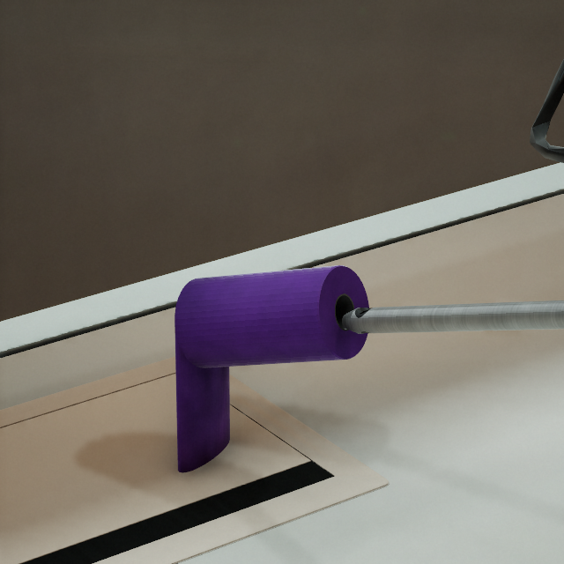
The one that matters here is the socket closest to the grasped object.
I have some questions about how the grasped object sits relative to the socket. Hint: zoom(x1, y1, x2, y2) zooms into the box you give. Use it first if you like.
zoom(310, 260, 440, 390)
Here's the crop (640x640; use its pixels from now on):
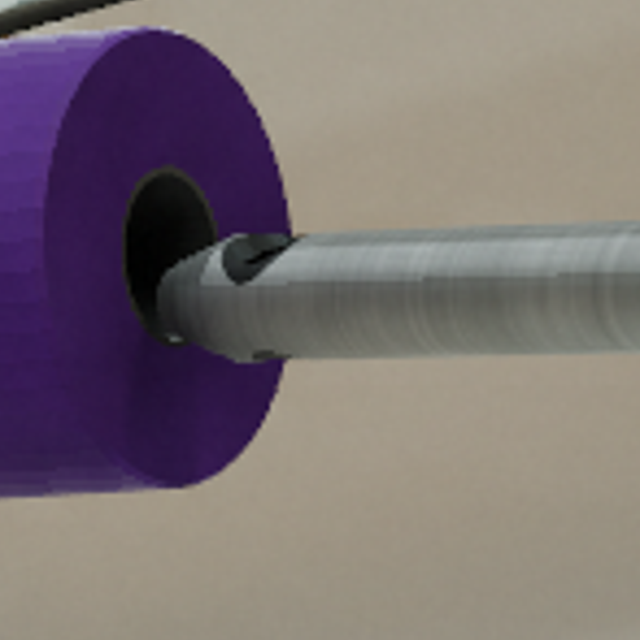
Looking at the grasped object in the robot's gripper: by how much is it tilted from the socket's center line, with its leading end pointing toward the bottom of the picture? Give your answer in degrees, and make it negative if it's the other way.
-2
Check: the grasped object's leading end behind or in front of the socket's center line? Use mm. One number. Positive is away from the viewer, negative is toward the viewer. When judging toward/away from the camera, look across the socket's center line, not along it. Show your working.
Leading end at x=180, y=300, socket at x=171, y=256
Gap along the axis ≈ 1.2 mm
Pushed straight in, it lands at x=164, y=301
Its miss has a component of 10.2 px toward the viewer
Scale that way ≈ 8.67 px/mm
Offset = 10.2 / 8.67 = 1.2 mm
Answer: -1.2
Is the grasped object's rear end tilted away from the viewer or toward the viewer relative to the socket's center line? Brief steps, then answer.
If it were straight, the grasped object would be seen about 57° from end-on
It's seen about 42° from end-on
Its rear end leans 57 - 42 = 15° toward the viewer, so its leading end points away from the viewer
Answer: toward
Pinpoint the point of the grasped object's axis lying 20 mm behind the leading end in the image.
x=398, y=293
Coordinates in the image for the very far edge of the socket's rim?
x=216, y=253
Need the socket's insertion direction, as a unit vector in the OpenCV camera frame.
[-0.82, 0.07, 0.57]
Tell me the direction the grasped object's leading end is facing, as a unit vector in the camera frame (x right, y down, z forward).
[-0.65, 0.03, 0.76]
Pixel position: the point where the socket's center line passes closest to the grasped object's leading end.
x=187, y=255
